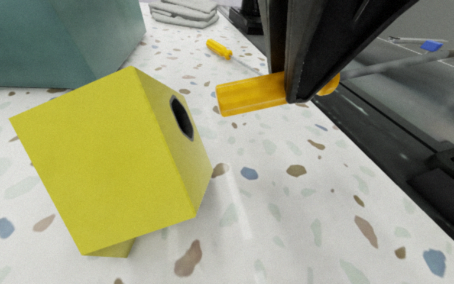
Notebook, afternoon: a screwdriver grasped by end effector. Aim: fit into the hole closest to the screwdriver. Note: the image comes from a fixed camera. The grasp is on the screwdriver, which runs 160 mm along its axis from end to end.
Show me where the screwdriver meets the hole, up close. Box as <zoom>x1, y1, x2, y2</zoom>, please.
<zoom>120, 50, 290, 220</zoom>
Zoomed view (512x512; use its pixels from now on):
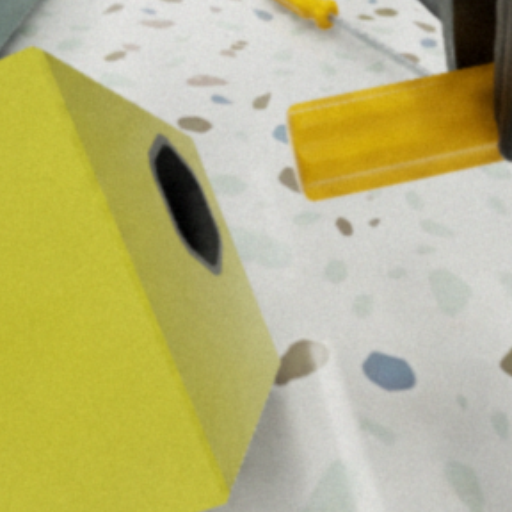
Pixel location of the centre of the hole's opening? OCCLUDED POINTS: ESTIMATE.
(191, 206)
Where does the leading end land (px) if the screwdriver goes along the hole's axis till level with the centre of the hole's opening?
(198, 194)
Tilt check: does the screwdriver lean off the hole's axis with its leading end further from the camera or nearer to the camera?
Nearer
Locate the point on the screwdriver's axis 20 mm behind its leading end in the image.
(396, 135)
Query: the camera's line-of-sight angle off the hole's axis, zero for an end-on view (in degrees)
74°
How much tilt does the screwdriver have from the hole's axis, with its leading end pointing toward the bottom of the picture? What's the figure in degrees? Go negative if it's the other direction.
-9
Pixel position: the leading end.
(292, 156)
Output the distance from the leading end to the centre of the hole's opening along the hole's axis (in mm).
19.2 mm
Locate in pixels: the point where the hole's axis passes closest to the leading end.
(294, 165)
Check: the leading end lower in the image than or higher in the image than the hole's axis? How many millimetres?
Higher, 1.5 mm
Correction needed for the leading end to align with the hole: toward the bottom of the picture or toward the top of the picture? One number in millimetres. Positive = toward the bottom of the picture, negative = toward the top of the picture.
1.5
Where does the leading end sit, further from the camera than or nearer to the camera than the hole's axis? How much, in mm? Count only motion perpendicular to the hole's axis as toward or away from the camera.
Further, 7.5 mm
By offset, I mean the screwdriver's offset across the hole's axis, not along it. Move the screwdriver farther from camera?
No
